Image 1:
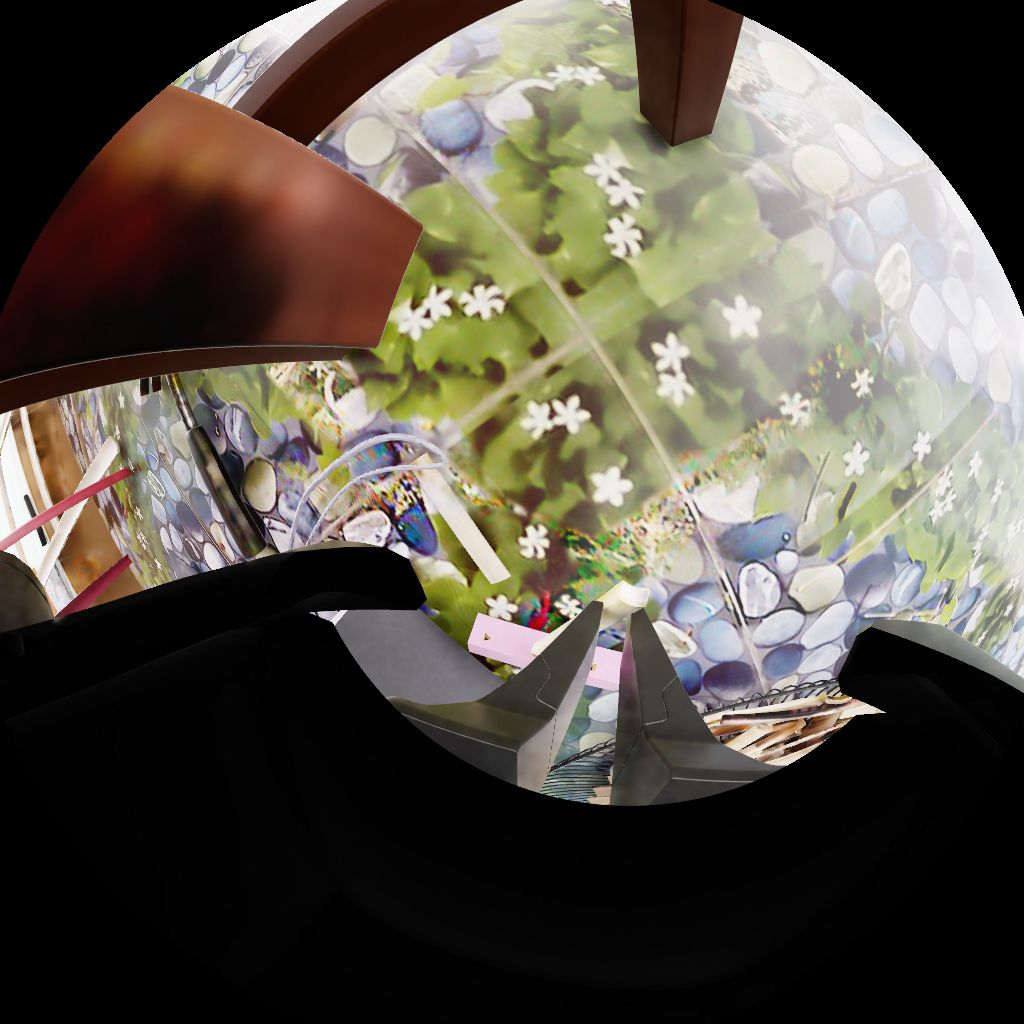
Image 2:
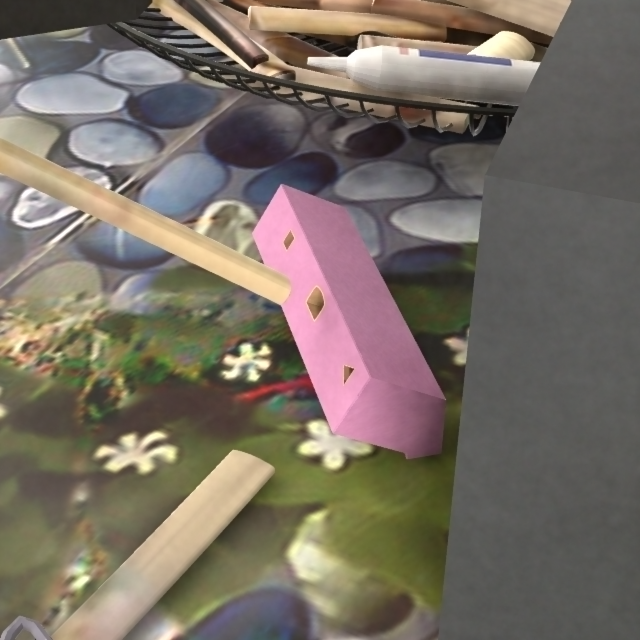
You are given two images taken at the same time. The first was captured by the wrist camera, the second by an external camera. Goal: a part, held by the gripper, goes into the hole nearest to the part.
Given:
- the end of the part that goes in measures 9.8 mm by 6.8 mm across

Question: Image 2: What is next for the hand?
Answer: Swing the part's rear end 7° toward the bottom of the picture and 3° toward the viewer, pivoting on its leading end. Move the part 0.6 mm toward the bottom of the picture and 2.1 mm away from the viewer. Then guide it straight in.
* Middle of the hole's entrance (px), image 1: (539, 653)
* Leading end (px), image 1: (539, 650)
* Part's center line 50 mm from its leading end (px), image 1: (559, 639)
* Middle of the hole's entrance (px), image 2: (316, 302)
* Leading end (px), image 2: (286, 290)
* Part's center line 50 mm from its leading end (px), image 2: (146, 223)
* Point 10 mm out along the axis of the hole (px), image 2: (289, 293)
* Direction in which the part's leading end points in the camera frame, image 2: [0.81, 0.38, 0.44]
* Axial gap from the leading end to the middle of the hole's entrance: 12.6 mm
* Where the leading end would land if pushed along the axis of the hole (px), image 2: (319, 301)
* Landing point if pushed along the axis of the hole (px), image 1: (536, 654)

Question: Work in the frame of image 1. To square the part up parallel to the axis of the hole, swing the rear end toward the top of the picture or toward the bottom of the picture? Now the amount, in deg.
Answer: Up, 6°

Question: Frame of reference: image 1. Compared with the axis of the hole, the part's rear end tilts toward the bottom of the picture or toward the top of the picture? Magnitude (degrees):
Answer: Down, 6°
